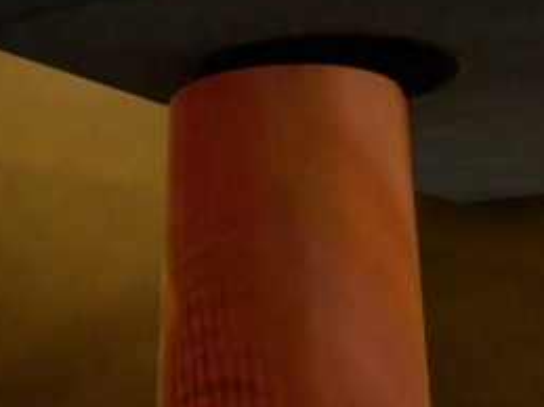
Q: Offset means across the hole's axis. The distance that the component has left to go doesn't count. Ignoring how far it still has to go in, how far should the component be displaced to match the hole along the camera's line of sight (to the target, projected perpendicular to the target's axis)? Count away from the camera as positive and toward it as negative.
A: -2.7 mm
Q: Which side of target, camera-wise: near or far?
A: Far.
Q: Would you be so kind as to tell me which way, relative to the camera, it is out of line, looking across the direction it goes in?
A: Away from the camera
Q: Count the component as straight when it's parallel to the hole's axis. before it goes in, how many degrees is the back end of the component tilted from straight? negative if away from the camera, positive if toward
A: +3°
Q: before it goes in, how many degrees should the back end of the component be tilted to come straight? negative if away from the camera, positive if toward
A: -3°
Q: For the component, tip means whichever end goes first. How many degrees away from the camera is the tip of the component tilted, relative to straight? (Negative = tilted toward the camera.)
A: 3°
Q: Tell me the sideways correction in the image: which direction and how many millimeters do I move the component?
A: Right, 4.5 mm
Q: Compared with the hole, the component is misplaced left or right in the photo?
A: Left
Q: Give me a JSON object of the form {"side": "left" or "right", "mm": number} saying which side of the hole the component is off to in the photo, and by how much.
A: {"side": "left", "mm": 4.5}
